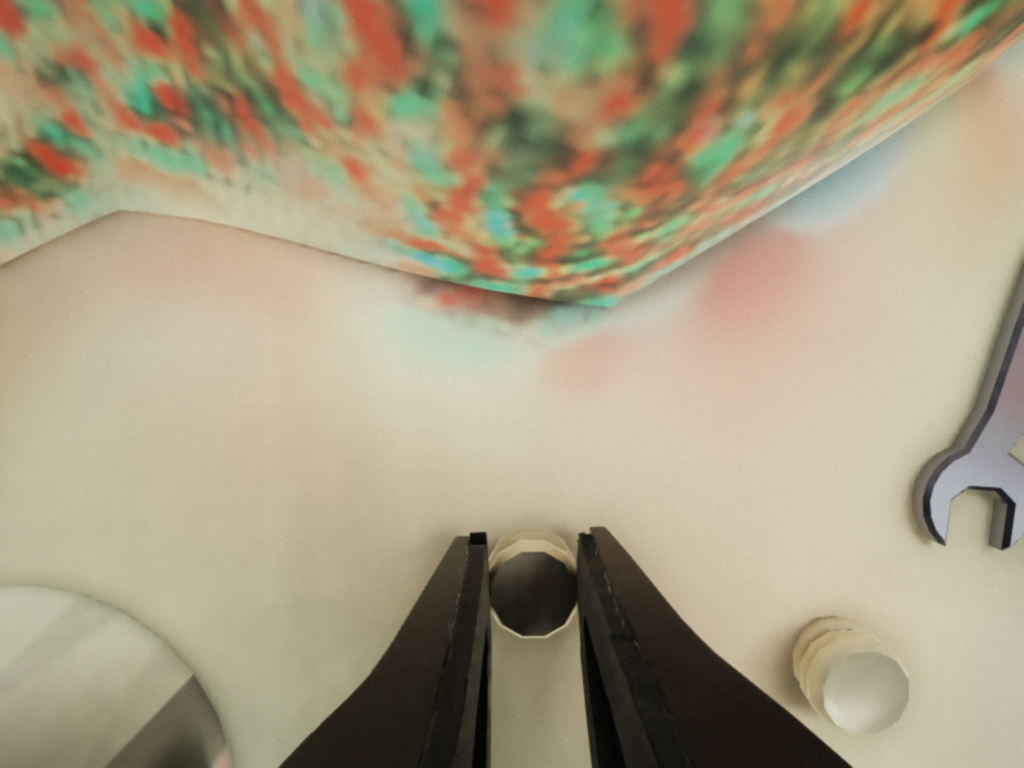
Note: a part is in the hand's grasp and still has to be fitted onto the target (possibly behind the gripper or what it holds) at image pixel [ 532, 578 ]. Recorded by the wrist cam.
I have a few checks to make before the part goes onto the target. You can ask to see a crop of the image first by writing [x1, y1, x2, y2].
[420, 500, 600, 680]
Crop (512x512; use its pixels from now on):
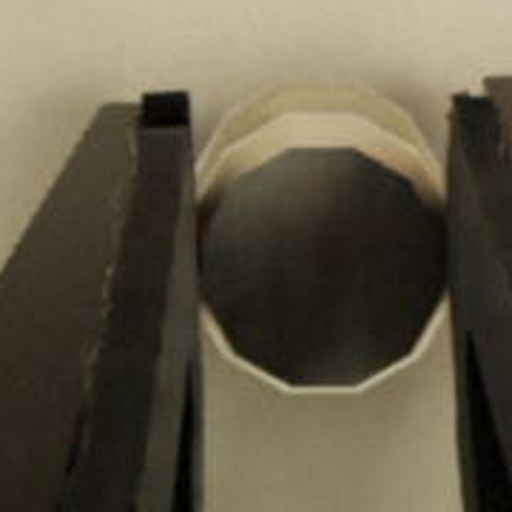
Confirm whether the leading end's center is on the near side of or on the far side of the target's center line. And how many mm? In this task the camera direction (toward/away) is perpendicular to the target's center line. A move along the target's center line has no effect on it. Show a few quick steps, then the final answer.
Leading end at (320, 240), target at (319, 222)
Gap along the axis ≈ 3.3 mm
Pushed straight on, it lands at (318, 218)
Its miss has a component of 3.7 px to the near side
Scale that way ≈ 15.53 px/mm
Offset = 3.7 / 15.53 = 0.2 mm
So: 0.2 mm to the near side
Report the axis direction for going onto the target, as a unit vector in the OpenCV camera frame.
[0.00, -0.07, 1.00]
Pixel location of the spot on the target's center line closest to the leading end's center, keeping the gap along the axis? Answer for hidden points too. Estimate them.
(321, 243)
